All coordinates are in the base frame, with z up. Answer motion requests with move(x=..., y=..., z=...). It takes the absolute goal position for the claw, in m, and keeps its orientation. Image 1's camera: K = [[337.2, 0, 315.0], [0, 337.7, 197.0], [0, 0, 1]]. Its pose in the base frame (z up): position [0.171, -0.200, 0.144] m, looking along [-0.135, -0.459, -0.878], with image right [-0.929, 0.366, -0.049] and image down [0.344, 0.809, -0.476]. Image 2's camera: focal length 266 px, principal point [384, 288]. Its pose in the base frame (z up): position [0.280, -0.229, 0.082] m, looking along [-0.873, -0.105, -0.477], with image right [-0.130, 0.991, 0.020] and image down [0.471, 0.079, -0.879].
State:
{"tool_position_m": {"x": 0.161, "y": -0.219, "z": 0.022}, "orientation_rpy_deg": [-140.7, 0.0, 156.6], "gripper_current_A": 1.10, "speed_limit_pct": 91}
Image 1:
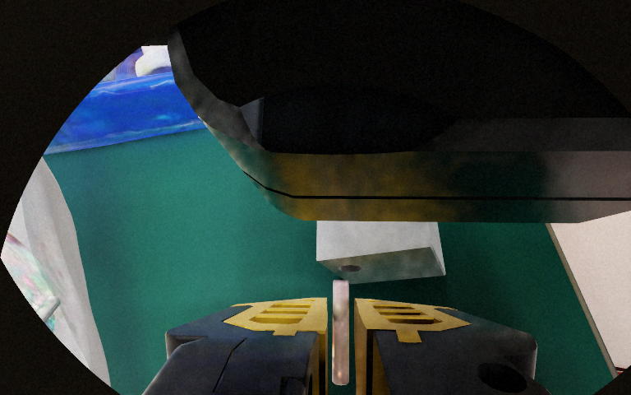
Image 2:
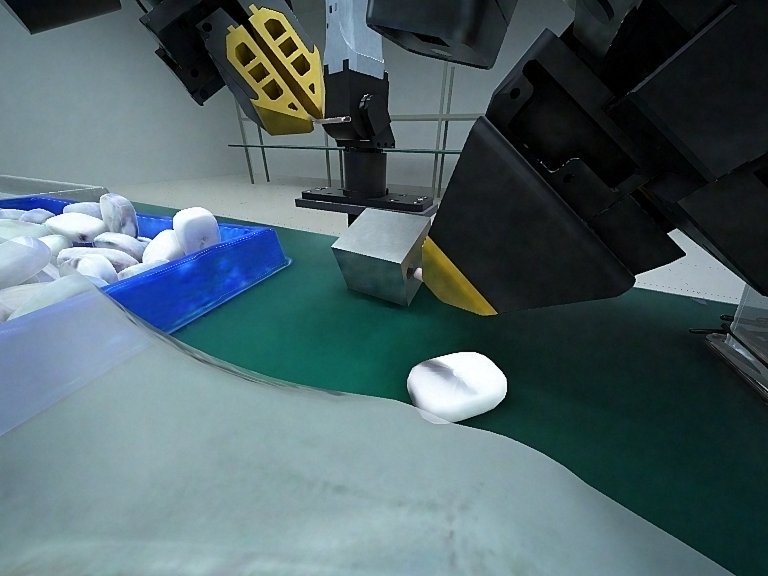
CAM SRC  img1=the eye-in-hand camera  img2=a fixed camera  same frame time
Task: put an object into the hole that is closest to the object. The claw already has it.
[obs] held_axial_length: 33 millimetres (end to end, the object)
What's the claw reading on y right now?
-0.219 m
